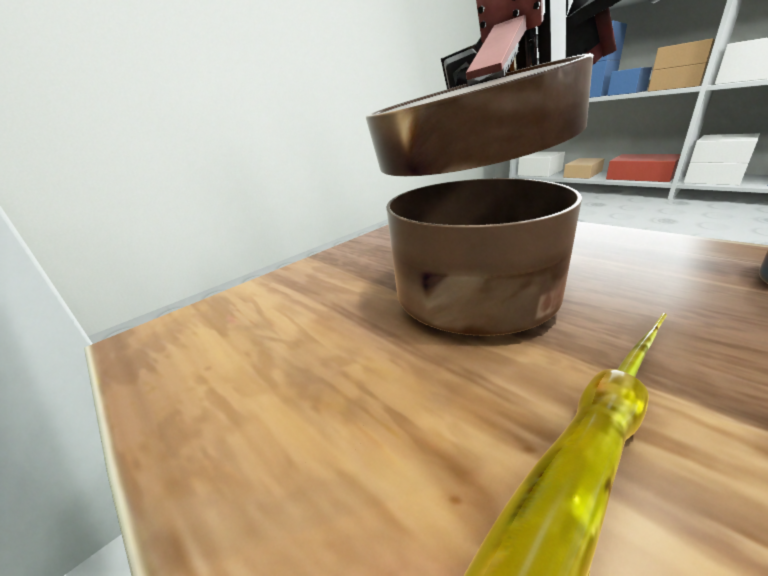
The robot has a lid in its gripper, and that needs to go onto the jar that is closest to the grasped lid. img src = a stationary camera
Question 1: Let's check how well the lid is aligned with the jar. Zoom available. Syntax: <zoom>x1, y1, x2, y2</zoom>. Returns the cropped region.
<zoom>290, 0, 660, 370</zoom>
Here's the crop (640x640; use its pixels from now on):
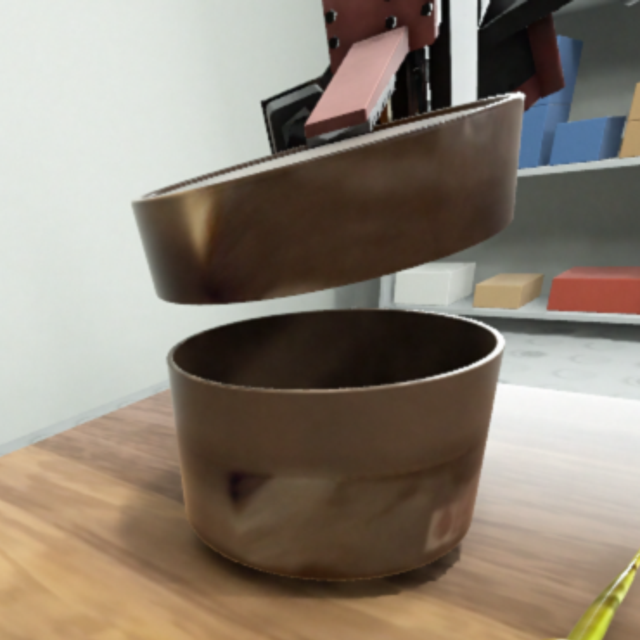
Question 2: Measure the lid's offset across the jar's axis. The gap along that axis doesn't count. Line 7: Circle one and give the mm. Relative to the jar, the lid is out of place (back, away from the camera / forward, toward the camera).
Back, away from the camera, 3.3 mm
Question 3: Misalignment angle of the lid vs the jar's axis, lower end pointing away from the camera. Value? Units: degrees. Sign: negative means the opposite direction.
4
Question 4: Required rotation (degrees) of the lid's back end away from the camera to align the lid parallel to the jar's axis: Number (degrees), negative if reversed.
4
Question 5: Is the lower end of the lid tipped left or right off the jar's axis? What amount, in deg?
7° right
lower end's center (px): (317, 250)
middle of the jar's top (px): (322, 340)
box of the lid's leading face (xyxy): [156, 204, 511, 305]
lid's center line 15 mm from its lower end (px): (311, 193)
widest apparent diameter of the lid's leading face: 364 px
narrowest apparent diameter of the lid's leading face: 65 px
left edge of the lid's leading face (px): (160, 284)
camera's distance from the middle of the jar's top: 18.6 cm
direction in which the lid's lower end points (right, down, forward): [0.24, 0.83, 0.49]
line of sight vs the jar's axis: 76°
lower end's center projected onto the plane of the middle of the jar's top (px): (315, 338)
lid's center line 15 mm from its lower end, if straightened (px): (318, 192)
